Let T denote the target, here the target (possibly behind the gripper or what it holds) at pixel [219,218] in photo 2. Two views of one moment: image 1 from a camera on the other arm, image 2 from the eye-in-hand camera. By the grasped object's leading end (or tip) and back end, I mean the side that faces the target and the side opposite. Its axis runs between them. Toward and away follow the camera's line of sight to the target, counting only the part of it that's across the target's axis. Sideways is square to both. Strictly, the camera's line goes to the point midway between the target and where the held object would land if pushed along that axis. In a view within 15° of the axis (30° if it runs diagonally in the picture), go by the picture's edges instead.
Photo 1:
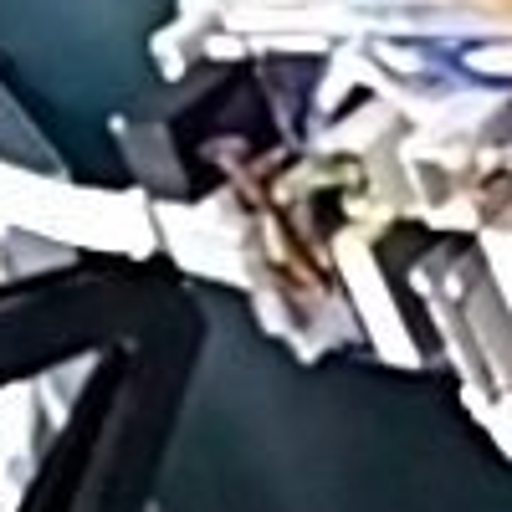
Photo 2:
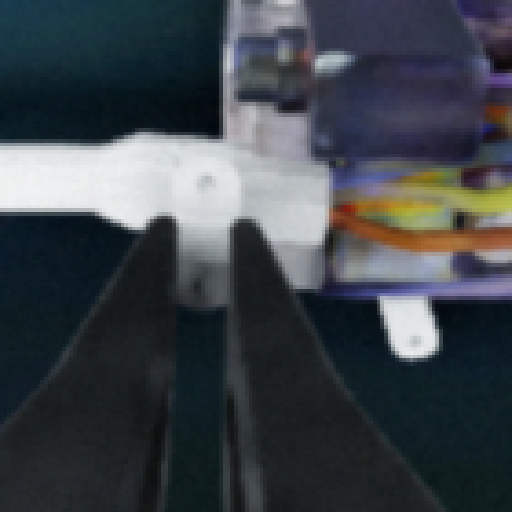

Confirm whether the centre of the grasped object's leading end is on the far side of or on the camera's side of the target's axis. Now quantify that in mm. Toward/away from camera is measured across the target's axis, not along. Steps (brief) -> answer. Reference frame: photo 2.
Photo 2: leading end at (205, 218), target at (219, 218)
Photo 1: leading end at (165, 252), target at (199, 258)
Let g be the gap along the axis, d the offset away from photo 2's camera, and s the offset to the right in photo 2
s ≈ -1.7 mm
In photo 2 it looks 0.1 mm out along the axis: 0.63 g + 0.78 d + 0.01 s = 0.1
In photo 1 it looks 4.4 mm out along the axis: 0.92 g + 0.12 d - 0.36 s = 4.4
Solving: g = 4.6 mm, d = -3.5 mm
So: camera's side, 3.5 mm

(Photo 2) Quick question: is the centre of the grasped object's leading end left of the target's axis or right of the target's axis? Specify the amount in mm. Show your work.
Leading end at (205, 218), target at (219, 218)
Gap along the axis ≈ 4.5 mm
Pushed straight on, it lands at (206, 194)
Its miss has a component of 13.8 px left
Scale that way ≈ 8.02 px/mm
Offset = 13.8 / 8.02 = 1.7 mm
So: left, 1.7 mm
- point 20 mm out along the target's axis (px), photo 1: (113, 329)
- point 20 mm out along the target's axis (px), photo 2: (217, 348)
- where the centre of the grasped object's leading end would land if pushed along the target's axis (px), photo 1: (185, 237)
